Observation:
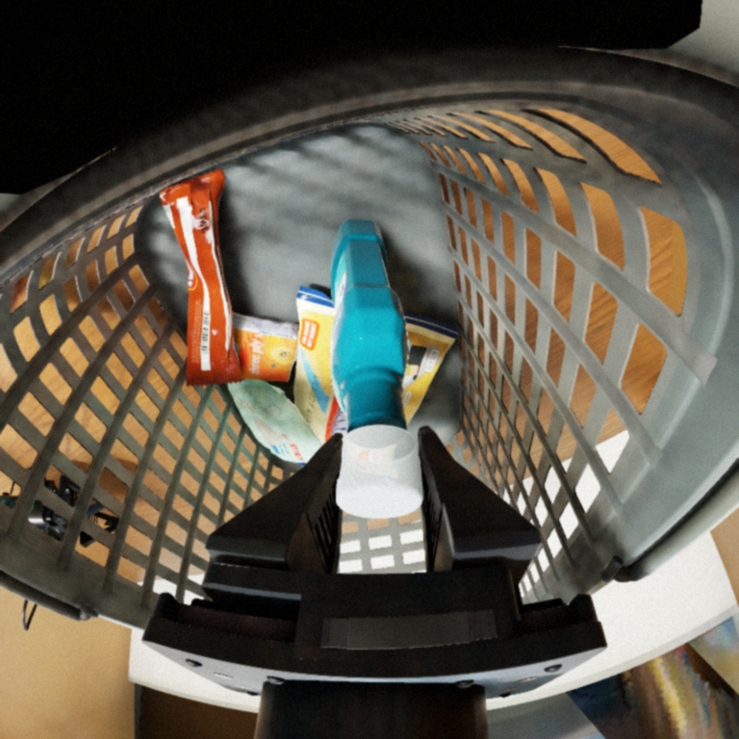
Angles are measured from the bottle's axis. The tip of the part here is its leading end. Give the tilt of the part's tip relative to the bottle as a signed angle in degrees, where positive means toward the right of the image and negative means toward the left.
+6°

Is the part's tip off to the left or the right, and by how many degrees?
The right, 6°

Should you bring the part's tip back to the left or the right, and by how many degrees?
The left, 6°

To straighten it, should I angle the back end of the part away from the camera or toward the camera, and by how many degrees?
Toward the camera, 4 degrees
